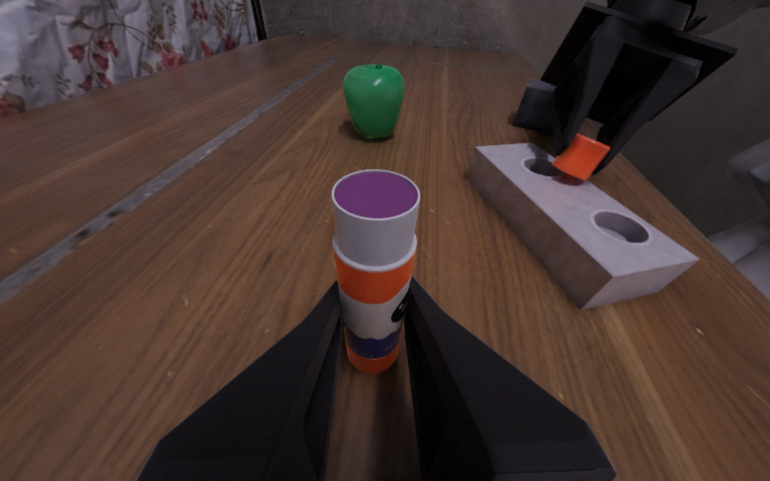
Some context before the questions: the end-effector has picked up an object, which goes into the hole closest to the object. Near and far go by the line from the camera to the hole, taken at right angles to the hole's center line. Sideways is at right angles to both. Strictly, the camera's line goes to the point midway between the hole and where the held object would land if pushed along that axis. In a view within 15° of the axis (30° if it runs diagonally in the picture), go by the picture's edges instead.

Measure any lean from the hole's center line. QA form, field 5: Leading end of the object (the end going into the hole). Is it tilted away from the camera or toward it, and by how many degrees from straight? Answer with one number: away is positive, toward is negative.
-16°
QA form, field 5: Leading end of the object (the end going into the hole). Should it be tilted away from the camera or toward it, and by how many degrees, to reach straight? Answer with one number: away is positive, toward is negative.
16°
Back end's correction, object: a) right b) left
b
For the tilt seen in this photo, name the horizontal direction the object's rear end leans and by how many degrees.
Right, 8°
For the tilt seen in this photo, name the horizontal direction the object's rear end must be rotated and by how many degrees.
Left, 8°
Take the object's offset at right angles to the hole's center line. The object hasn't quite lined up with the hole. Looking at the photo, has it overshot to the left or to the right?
It has overshot to the right.
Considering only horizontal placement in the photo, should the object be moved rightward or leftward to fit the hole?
It should be moved leftward.
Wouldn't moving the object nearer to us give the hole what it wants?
No
